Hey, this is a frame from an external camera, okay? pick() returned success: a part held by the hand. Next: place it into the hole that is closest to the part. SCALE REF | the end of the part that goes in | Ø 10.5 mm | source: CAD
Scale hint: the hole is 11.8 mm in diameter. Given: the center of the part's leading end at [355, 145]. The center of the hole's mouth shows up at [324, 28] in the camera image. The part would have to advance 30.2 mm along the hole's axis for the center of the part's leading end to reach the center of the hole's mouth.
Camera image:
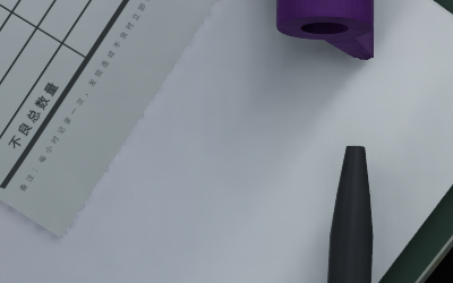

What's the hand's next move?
Tilt the part's rear end 2° right and 3° toward the camera, pivoting on its leading end. Move the part 8 mm left and 3 mm away from the camera. Then guide it straight in.
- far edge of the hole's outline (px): [324, 34]
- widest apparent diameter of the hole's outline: 48 px
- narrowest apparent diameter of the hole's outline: 12 px
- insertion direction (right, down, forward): [0.02, -0.98, 0.17]
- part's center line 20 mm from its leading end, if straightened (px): [355, 226]
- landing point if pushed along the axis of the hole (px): [356, 25]
